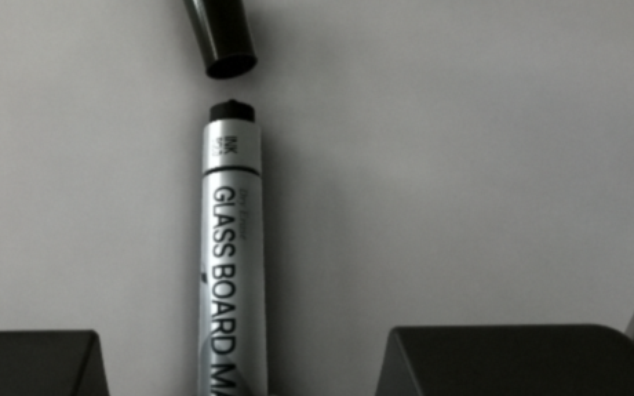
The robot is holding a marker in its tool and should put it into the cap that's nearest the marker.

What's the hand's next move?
Swing the marker's back end 13 degrees right and 4 degrees farther from the camera, pivoting on its leading end. Move the marker 2 mm right and 2 mm closer to the camera. Then slide it straight in.
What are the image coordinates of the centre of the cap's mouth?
(231, 66)
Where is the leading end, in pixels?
(232, 99)
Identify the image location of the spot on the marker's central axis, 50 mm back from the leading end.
(232, 281)
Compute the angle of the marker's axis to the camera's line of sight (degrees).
64 degrees
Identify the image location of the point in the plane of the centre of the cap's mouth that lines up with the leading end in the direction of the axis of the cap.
(224, 72)
